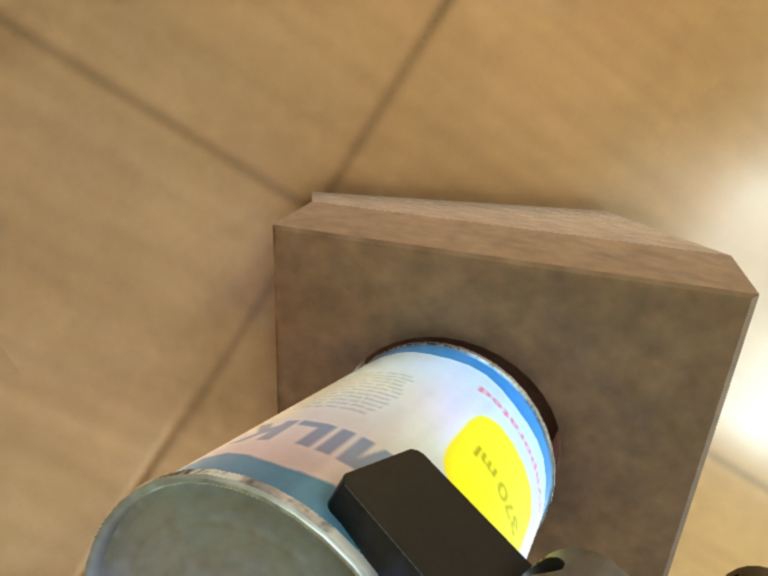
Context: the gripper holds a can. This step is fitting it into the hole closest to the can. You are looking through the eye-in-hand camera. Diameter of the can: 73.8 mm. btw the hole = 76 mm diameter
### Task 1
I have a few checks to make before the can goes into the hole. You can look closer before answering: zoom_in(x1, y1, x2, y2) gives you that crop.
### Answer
zoom_in(270, 186, 660, 576)
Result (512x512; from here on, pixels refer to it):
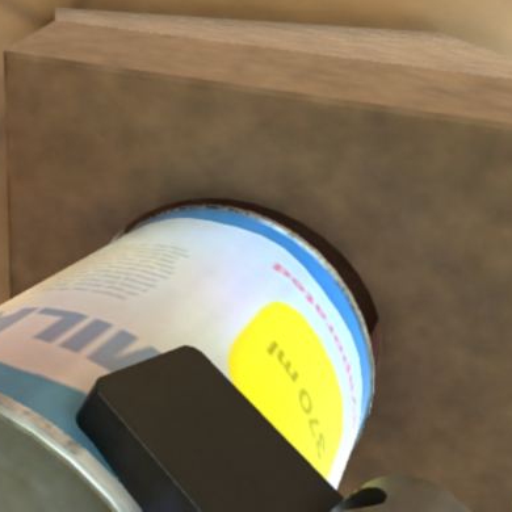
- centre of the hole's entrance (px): (227, 331)
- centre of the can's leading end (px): (219, 351)
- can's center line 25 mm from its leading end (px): (180, 396)
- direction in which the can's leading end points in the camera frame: [0.42, -0.14, 0.90]
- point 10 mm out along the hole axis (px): (219, 355)
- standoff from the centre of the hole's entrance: 10.1 mm
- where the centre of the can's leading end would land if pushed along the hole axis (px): (228, 327)
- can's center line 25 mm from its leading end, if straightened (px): (195, 422)
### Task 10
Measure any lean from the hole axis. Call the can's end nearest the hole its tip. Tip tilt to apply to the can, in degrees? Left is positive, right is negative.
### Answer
+11°
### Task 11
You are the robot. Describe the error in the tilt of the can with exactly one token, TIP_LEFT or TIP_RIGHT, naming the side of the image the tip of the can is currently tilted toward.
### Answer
TIP_RIGHT
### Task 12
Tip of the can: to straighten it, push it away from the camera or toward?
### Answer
Toward
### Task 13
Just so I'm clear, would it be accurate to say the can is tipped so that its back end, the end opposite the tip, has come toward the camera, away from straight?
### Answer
Yes
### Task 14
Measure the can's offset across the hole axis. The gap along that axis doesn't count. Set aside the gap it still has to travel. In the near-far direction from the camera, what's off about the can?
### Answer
It's too near the camera.
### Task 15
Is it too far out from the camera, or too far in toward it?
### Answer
Too far in toward the camera, 1.3 mm.
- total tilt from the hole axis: 15°
